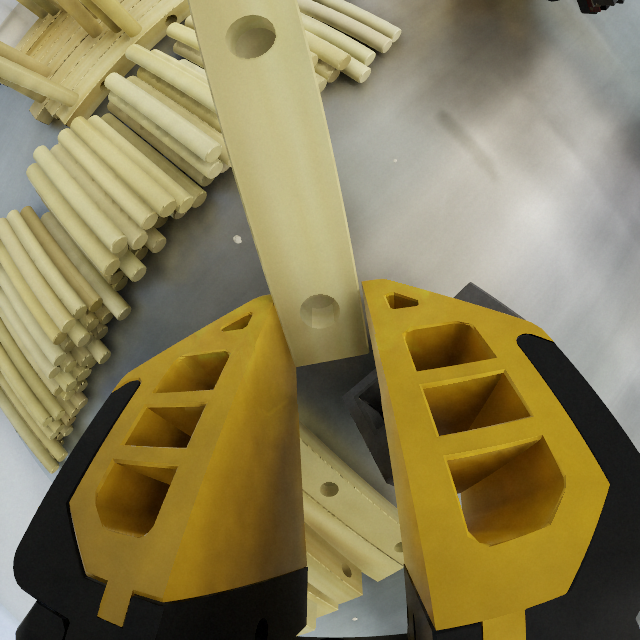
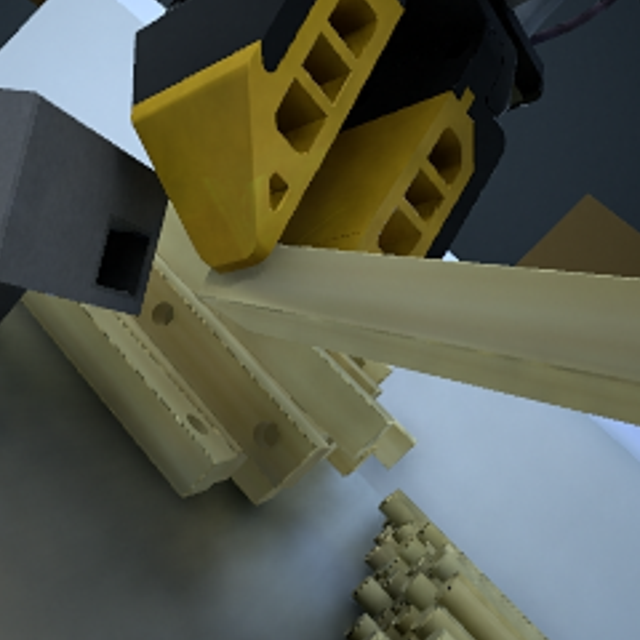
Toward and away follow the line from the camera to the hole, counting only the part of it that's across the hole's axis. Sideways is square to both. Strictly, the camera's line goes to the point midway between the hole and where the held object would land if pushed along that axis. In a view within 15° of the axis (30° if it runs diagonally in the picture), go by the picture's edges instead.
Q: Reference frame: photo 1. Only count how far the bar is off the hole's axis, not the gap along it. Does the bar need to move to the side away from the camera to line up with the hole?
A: No

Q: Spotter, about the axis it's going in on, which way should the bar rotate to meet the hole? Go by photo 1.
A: Counterclockwise

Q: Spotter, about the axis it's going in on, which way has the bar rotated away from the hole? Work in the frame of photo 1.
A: Clockwise

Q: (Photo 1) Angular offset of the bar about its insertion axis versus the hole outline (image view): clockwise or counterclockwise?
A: clockwise

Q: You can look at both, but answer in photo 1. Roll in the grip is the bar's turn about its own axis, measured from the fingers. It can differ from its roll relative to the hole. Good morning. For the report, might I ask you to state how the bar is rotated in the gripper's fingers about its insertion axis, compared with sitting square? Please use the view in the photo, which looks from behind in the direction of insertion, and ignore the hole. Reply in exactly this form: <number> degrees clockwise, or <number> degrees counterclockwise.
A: 3.7 degrees counterclockwise

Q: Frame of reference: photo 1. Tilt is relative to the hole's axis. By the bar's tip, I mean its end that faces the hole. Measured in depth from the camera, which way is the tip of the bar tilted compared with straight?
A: Away from the camera

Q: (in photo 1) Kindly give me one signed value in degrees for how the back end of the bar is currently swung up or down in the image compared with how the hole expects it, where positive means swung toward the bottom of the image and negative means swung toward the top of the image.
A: -27.4°

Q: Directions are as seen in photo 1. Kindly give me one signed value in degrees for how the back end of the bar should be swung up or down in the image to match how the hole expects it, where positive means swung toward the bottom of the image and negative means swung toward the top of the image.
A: +27.4°

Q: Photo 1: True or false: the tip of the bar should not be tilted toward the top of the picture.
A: False
